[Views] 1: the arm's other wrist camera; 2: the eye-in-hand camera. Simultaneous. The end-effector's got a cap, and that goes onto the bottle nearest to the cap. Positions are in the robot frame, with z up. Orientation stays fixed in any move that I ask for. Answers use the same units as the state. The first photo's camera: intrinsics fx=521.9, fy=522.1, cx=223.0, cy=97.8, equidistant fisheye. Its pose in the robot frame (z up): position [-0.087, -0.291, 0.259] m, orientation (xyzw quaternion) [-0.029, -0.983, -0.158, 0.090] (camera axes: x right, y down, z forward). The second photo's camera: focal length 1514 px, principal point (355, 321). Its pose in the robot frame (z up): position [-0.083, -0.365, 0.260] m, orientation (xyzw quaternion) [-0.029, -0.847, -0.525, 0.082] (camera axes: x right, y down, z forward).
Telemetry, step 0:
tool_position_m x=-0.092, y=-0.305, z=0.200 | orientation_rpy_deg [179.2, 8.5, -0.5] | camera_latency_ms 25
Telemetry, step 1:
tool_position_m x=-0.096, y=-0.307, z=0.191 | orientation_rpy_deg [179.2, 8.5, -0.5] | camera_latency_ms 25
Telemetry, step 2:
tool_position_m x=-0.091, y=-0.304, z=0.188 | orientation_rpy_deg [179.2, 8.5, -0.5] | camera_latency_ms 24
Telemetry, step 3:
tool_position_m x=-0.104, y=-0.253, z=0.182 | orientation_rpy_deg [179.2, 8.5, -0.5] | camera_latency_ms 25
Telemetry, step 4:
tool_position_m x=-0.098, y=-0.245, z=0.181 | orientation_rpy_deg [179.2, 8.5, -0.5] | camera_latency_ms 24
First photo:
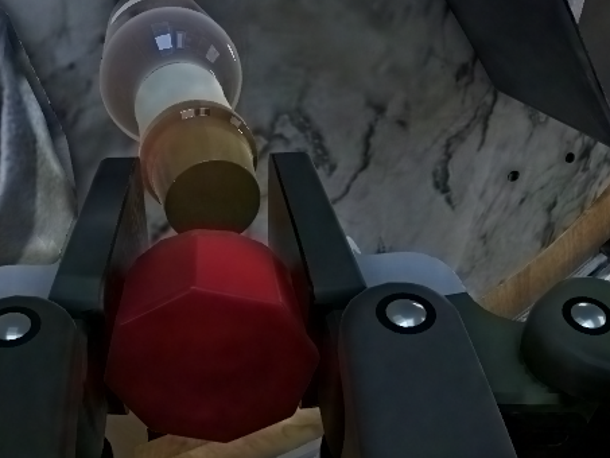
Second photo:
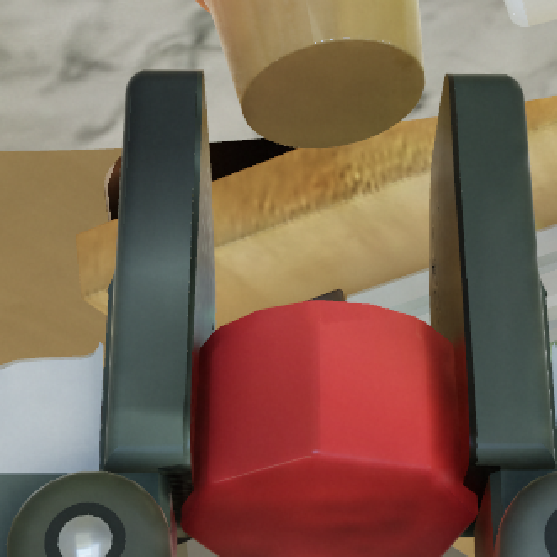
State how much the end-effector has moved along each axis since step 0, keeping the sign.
x=-0.006, y=0.060, z=-0.019

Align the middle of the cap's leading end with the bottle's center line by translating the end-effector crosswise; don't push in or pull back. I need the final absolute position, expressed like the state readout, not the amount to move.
x=-0.104, y=-0.244, z=0.181

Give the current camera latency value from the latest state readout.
24 ms
